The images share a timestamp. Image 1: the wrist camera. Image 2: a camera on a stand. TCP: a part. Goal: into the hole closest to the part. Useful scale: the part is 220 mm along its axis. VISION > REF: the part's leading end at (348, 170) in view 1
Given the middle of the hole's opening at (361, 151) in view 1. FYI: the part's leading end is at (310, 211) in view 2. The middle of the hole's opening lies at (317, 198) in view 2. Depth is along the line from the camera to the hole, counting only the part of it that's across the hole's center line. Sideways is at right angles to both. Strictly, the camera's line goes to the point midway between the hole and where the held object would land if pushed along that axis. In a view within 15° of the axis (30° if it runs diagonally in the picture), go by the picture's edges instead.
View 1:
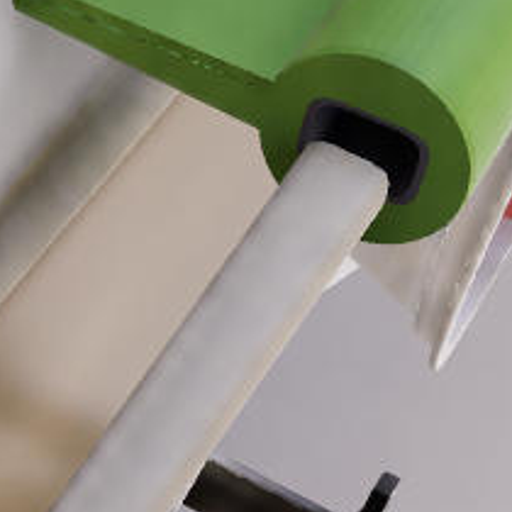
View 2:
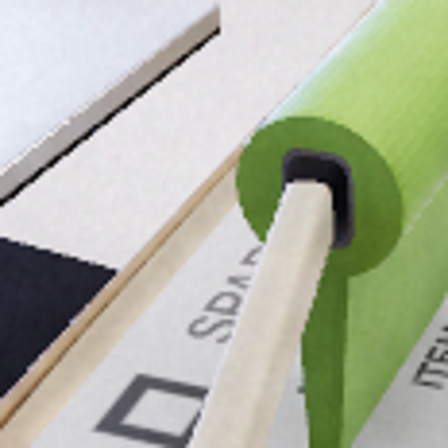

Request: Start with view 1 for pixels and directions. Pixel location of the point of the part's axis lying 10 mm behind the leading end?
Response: (268, 285)

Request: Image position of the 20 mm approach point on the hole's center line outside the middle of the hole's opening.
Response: (220, 350)

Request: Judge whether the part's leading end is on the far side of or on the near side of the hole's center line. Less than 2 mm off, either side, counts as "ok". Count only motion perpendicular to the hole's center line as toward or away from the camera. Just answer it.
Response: ok

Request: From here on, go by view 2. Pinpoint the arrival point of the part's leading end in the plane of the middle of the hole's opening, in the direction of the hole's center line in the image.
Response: (319, 199)

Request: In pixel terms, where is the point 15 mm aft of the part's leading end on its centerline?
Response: (269, 328)

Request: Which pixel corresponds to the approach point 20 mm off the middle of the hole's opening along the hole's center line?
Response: (203, 337)

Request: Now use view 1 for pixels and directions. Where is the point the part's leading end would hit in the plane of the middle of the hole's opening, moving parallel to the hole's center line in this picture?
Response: (360, 153)

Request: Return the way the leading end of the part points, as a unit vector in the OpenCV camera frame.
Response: [0.54, -0.70, 0.46]

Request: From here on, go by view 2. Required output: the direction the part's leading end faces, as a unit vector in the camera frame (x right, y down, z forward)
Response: [0.25, -0.51, 0.82]

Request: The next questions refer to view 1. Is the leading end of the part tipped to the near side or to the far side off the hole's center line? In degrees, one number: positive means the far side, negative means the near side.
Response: -11.9

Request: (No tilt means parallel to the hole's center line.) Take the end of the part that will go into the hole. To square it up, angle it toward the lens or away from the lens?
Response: Away from the lens

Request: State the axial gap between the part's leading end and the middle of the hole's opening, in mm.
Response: 2 mm

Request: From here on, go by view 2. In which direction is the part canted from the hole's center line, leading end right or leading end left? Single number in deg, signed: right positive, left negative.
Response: -10.9

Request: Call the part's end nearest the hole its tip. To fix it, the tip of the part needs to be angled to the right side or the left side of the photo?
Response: It needs to be angled to the right side.
